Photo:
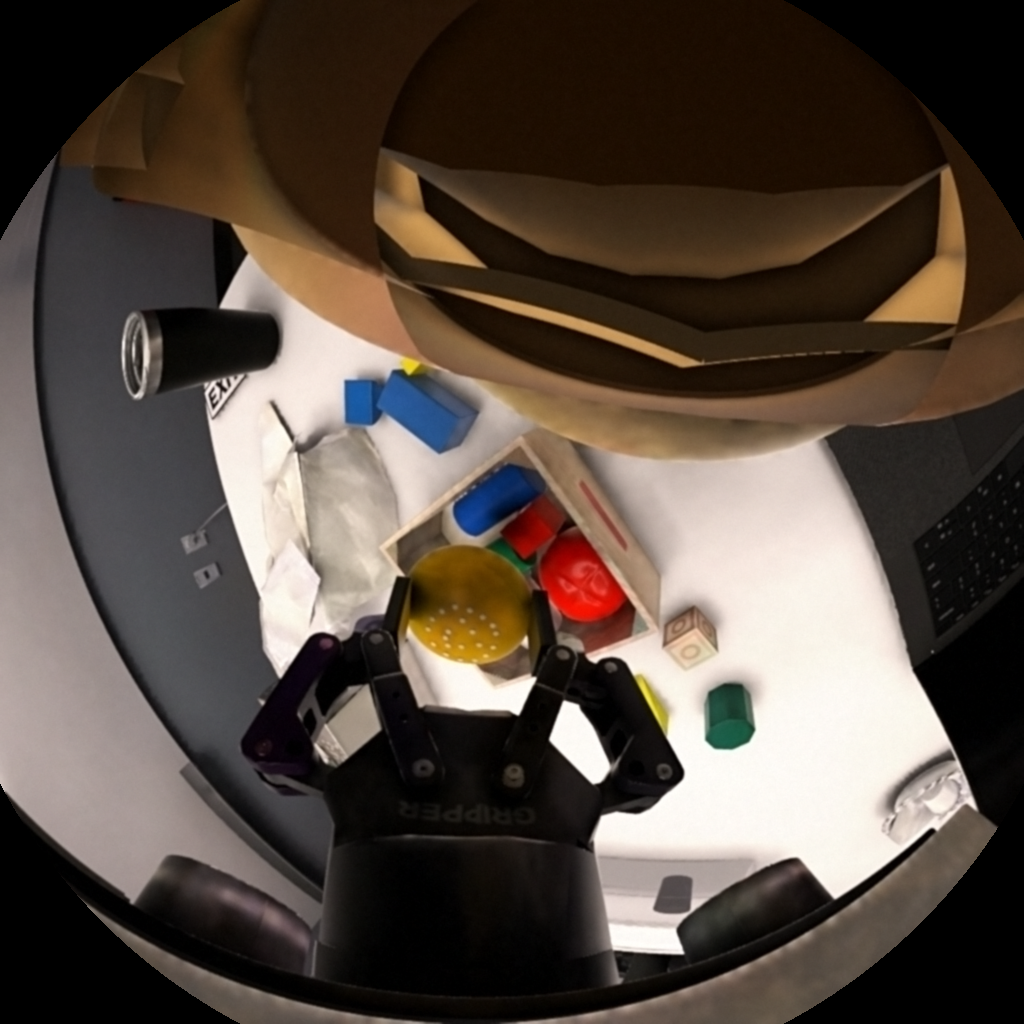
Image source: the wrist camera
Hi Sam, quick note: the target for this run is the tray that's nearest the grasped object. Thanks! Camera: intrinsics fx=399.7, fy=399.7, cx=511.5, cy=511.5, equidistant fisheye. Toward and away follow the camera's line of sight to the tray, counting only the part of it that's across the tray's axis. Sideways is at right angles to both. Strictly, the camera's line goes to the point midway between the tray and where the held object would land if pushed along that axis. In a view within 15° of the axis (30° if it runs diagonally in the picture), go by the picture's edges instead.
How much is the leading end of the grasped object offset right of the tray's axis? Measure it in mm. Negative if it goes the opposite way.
-11.2

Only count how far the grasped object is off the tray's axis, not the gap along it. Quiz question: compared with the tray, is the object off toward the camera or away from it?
Toward it

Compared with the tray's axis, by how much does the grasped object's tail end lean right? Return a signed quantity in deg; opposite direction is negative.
+12

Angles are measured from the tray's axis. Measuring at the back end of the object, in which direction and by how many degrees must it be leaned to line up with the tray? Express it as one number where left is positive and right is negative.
+12°

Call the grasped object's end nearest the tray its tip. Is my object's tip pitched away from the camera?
Yes.

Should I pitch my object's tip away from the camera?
No.
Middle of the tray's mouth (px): (505, 588)
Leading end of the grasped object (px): (468, 601)
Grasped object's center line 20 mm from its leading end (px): (460, 624)
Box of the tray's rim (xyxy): [385, 443, 649, 686]
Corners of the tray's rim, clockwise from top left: (385, 549), (521, 443), (649, 628), (494, 686)
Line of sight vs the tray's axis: 38°
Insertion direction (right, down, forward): [0.35, -0.34, 0.87]
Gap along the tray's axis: 35.7 mm
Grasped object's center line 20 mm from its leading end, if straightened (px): (450, 623)
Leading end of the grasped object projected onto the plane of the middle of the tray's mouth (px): (495, 569)
